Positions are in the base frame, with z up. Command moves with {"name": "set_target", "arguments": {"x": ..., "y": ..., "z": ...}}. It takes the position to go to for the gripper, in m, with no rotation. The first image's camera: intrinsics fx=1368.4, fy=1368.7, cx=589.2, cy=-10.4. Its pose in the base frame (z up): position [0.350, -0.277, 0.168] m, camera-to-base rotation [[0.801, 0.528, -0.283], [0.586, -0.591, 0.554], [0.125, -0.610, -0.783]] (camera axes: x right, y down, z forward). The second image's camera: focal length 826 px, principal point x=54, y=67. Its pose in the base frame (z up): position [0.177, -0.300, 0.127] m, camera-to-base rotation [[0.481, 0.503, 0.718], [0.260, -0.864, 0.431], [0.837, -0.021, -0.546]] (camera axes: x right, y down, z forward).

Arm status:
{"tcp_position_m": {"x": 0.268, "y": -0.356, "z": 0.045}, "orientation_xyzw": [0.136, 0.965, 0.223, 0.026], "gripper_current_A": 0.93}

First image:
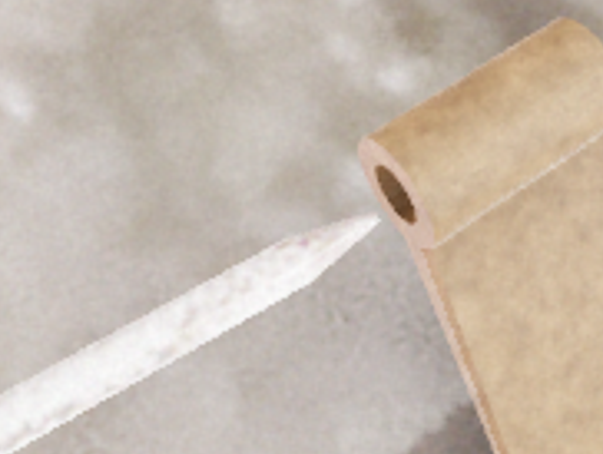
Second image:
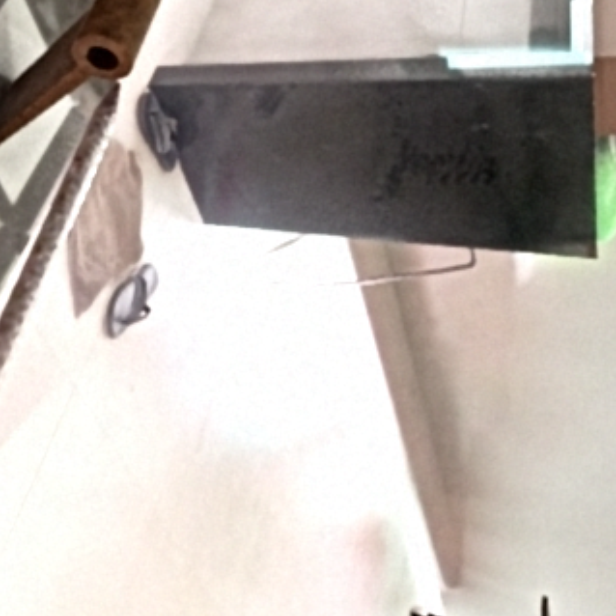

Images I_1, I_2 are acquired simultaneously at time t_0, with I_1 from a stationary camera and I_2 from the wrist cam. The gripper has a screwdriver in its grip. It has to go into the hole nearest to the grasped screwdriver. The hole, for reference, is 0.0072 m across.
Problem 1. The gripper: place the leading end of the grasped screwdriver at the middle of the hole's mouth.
{"name": "set_target", "arguments": {"x": 0.266, "y": -0.351, "z": 0.041}}
